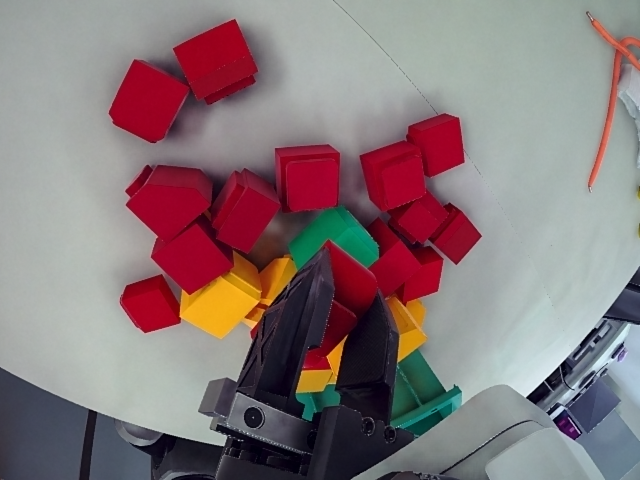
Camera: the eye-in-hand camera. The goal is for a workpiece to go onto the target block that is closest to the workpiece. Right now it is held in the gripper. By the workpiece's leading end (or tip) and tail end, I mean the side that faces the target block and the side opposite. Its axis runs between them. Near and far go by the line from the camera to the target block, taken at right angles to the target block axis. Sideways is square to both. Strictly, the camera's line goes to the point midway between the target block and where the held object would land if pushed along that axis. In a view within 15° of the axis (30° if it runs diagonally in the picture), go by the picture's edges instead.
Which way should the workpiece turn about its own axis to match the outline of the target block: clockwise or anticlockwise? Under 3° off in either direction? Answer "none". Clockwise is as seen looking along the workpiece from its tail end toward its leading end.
Clockwise
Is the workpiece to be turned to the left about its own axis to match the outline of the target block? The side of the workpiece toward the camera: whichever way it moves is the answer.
No
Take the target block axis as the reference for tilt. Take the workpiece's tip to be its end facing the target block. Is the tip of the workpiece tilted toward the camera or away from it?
away
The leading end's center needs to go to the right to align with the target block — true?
Yes
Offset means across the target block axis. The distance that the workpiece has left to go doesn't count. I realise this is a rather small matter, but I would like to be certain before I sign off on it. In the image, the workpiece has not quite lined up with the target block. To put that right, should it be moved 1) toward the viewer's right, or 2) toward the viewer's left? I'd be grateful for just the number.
1
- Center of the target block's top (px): (340, 264)
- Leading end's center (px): (311, 303)
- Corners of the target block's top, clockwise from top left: (298, 272), (350, 225), (380, 256), (332, 298)
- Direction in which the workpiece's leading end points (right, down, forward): [-0.22, -0.31, 0.93]
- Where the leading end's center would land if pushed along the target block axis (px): (301, 277)
